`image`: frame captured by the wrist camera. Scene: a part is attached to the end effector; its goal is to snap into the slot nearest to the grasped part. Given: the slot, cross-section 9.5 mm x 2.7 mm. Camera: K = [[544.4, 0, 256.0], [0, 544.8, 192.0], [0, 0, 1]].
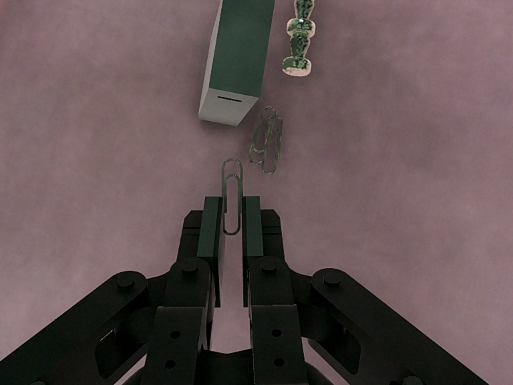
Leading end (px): (232, 158)
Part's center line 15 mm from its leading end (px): (232, 198)
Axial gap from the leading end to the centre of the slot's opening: 23 mm
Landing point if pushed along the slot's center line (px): (241, 98)

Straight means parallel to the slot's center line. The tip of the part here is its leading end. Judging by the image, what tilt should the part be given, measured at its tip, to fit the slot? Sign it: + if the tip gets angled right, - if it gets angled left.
9.1°

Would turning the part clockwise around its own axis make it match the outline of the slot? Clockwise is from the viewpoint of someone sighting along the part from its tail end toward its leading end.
Yes
